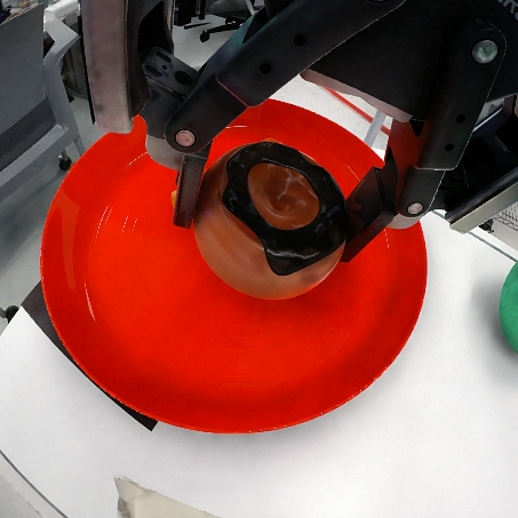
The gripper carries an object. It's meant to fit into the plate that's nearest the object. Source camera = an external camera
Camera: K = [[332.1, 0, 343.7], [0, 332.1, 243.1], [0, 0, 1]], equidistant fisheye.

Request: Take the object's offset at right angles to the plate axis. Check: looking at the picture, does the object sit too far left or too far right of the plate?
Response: Too far right
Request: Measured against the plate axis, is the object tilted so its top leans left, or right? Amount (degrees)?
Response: Right, 12.5 deg
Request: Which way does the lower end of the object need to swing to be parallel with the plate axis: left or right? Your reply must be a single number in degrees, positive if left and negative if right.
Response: -12.5
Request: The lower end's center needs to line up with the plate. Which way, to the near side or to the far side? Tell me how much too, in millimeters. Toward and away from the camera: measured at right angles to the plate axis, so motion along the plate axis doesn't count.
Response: Far side, 14.4 mm
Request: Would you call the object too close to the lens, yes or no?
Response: Yes
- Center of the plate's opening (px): [237, 210]
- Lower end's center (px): [262, 232]
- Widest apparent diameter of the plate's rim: 379 px
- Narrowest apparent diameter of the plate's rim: 325 px
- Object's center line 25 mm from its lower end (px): [284, 192]
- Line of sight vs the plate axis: 38.5 deg
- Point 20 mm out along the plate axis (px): [239, 179]
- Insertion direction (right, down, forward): [-0.29, 0.54, 0.79]
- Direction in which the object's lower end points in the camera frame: [-0.49, 0.52, 0.70]
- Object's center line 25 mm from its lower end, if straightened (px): [269, 190]
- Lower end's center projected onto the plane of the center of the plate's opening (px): [261, 240]
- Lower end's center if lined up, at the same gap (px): [238, 201]
